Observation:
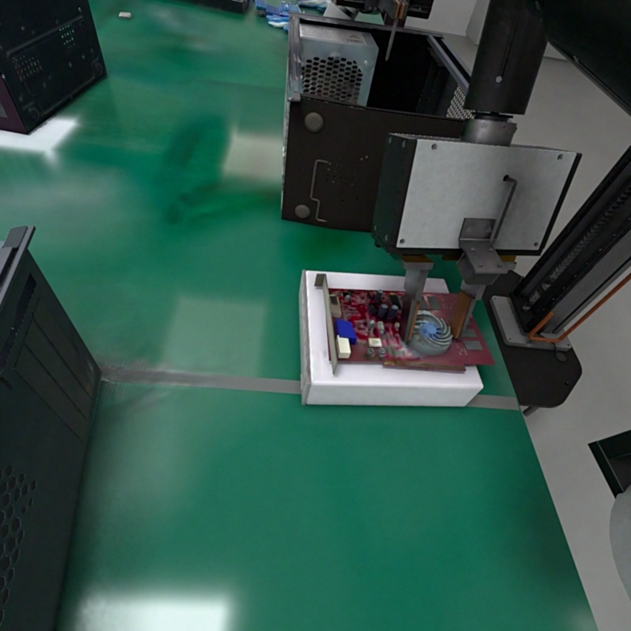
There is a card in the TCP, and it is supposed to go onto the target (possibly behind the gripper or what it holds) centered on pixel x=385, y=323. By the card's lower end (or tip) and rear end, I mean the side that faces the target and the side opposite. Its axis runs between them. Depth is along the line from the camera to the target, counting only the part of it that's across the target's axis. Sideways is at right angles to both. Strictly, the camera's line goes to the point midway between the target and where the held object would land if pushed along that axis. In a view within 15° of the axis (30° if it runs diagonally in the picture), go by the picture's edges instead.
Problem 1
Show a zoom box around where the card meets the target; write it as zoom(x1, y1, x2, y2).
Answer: zoom(160, 200, 530, 570)
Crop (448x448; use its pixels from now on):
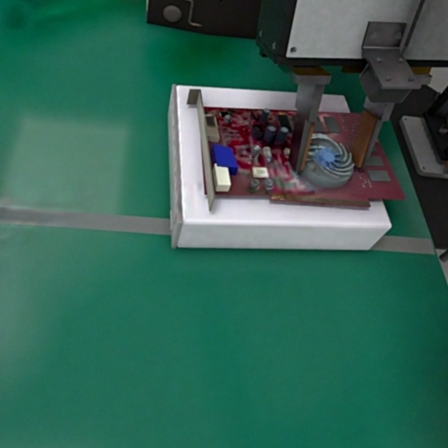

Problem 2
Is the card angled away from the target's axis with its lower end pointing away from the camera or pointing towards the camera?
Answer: Towards

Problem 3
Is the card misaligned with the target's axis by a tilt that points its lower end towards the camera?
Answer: Yes

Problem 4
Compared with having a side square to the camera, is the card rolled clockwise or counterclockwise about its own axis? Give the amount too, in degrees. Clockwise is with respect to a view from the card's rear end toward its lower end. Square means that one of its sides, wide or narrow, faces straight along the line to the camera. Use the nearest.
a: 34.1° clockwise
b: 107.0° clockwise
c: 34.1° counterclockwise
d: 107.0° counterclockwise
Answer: c

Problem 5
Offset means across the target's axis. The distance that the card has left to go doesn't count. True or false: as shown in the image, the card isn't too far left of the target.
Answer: True

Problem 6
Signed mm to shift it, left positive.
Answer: 16.9 mm

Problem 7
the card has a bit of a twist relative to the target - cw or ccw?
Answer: ccw

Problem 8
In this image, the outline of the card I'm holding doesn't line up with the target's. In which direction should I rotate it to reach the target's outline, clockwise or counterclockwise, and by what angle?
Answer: Clockwise, 3.0°.

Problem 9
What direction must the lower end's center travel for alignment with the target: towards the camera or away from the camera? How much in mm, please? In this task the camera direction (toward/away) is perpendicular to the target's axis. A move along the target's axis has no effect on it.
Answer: Away, 0.5 mm

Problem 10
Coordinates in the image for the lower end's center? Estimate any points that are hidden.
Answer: (293, 153)

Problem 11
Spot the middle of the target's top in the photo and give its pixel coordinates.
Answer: (273, 148)

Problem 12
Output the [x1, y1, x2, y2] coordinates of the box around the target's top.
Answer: [172, 83, 392, 226]

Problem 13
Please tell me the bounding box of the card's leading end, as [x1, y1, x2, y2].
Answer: [186, 104, 400, 211]

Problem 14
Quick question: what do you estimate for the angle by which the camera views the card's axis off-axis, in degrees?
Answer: 44.9°

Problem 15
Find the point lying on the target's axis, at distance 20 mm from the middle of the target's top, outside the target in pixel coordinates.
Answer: (279, 134)

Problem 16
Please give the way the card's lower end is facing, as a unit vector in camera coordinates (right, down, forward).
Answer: [-0.14, 0.66, 0.74]

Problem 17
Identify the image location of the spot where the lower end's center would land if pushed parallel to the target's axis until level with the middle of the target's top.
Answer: (290, 157)

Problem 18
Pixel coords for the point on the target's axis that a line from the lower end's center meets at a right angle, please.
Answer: (274, 144)
